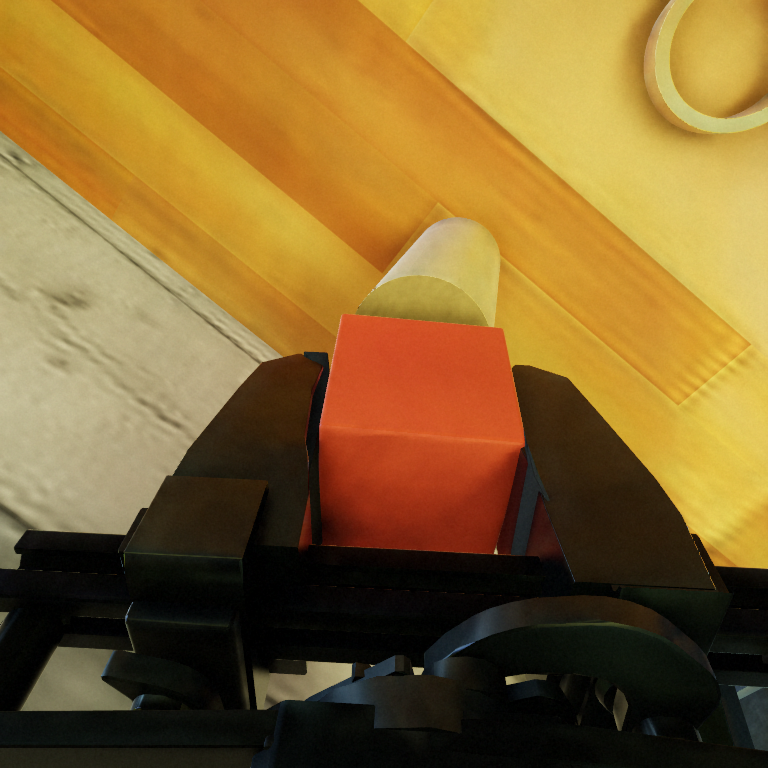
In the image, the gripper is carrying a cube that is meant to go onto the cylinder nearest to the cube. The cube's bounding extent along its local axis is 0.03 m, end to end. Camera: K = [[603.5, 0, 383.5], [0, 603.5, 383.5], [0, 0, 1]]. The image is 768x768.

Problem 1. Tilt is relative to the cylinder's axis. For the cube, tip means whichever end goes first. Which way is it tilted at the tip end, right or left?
left
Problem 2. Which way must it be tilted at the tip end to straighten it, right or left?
right
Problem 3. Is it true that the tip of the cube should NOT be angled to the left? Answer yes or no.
yes
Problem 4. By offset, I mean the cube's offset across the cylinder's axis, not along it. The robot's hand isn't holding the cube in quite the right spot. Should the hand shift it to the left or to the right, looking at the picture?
It should shift it to the left.
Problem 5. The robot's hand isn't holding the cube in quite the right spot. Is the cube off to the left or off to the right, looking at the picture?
It's off to the right.
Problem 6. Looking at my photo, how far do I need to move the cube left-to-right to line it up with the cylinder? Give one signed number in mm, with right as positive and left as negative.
-2 mm
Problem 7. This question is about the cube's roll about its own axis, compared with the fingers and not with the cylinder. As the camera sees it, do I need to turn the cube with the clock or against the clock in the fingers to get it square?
against
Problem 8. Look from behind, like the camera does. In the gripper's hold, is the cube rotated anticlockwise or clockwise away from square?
It's rotated clockwise by 3.1 degrees.
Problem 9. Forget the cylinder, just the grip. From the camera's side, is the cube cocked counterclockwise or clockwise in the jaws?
clockwise
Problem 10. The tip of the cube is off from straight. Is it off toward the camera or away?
toward
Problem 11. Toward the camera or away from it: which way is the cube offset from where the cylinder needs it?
Away
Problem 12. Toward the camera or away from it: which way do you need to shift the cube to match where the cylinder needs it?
Toward
